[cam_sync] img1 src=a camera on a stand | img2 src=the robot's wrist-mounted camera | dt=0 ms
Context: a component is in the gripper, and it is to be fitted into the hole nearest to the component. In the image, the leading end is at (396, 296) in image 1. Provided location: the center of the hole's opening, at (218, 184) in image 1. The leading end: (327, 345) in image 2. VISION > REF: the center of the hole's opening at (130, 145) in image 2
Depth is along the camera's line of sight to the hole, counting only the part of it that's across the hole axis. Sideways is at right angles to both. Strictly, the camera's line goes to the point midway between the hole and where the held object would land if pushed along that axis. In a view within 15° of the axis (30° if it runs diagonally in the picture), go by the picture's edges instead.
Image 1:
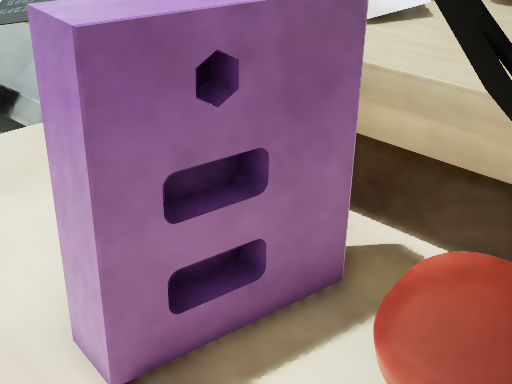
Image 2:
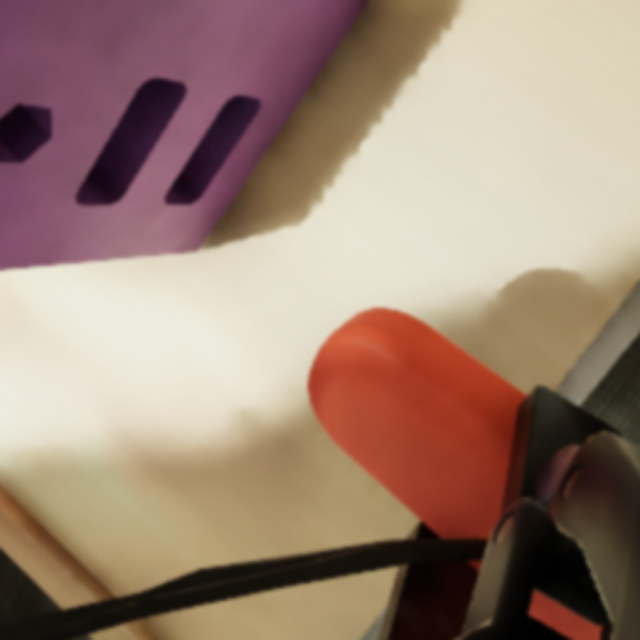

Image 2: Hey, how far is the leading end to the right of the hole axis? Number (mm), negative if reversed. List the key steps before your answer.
Leading end at (327, 345), hole at (130, 145)
Gap along the axis ≈ 69.5 mm
Pushed straight in, it lands at (131, 143)
Its miss has a component of 1.7 px to the right
Scale that way ≈ 4.16 px/mm
Offset = 1.7 / 4.16 = 0.4 mm
So: +0.4
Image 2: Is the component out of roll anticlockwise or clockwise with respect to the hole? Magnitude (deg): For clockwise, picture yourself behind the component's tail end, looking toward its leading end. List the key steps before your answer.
Across its leading end, its midline runs from (310, 358) to (343, 332)
Matched to the hole, that would run from (315, 351) to (339, 340)
So it's rolled about 21° anticlockwise
So: anticlockwise, 21°
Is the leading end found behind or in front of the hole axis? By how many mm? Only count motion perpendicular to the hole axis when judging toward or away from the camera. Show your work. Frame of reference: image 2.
Image 2: leading end at (327, 345), hole at (130, 145)
Image 1: leading end at (396, 296), hole at (218, 184)
Let g be the gap along the axis, d the offset away from image 2's camera, and s the offset to the right in image 2
s ≈ 0.4 mm
In image 2 it looks 58.7 mm out along the axis: 0.85 g + 0.53 d = 58.7
In image 1 it looks -0.2 mm across the axis (down is positive): 0.97 d - 0.25 s = -0.2
Solving: g = 69.1 mm, d = -0.1 mm
So: in front, 0.1 mm
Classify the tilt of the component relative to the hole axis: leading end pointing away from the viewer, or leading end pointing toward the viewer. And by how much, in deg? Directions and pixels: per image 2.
0°
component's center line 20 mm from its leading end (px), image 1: (476, 342)
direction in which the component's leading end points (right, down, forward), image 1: [-0.69, -0.38, 0.61]
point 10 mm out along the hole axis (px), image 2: (157, 172)
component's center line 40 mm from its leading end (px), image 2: (466, 456)
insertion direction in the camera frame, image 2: [-0.70, -0.70, 0.15]
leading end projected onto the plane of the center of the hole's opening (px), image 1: (219, 184)
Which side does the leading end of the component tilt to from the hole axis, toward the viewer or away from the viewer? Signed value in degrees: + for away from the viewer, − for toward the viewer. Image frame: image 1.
-7
